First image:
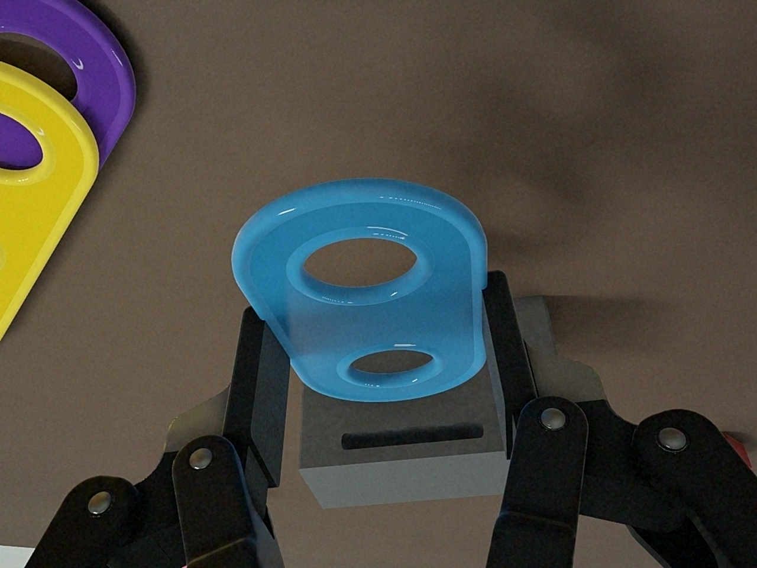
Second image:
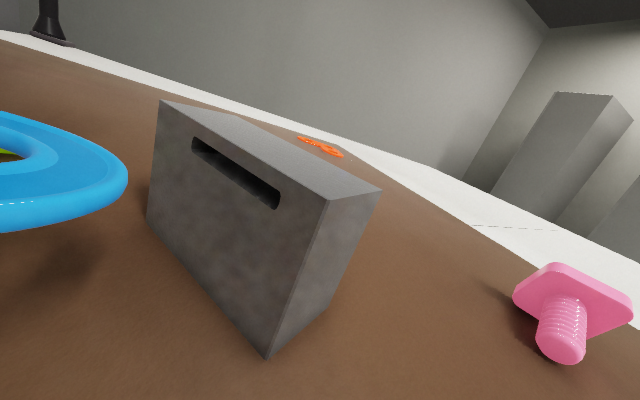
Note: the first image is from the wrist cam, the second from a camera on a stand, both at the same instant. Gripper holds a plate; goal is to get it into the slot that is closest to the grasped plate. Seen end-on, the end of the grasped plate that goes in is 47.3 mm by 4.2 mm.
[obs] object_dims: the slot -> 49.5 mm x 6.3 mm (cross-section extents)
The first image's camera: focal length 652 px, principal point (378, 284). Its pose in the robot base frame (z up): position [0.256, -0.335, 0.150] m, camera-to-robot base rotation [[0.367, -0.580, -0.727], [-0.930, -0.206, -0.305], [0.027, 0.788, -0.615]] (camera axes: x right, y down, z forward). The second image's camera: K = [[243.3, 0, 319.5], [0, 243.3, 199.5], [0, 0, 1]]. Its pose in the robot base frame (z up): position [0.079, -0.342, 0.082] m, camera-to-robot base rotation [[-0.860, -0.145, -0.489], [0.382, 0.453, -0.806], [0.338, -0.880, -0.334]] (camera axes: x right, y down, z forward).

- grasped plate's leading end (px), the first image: (402, 394)
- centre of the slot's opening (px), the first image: (411, 435)
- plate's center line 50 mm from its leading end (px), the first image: (379, 324)
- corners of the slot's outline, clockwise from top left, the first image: (341, 433), (482, 420), (484, 437), (341, 450)
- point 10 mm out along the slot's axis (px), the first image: (408, 422)
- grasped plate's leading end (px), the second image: (120, 166)
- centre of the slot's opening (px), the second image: (229, 168)
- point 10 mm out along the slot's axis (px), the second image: (201, 168)
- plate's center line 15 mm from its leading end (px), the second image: (22, 154)
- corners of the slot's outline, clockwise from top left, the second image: (193, 134), (282, 193), (276, 212), (190, 150)
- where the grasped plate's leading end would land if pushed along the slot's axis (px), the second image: (229, 167)
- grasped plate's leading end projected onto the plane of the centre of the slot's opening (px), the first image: (412, 436)
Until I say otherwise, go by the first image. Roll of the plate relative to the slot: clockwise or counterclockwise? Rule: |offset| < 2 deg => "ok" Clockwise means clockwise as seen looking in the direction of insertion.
ok
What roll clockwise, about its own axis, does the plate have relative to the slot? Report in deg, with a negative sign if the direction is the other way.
-1
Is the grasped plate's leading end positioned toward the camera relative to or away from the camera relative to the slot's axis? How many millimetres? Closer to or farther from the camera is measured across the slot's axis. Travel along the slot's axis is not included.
toward, 0.3 mm
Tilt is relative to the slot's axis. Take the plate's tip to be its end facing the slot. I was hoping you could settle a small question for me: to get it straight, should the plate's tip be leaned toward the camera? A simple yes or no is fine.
Yes
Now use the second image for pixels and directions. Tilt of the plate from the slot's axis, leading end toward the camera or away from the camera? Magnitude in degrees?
away, 3 deg
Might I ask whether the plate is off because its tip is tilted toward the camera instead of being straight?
No
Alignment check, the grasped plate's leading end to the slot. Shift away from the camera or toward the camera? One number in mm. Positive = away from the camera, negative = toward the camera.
-0.3
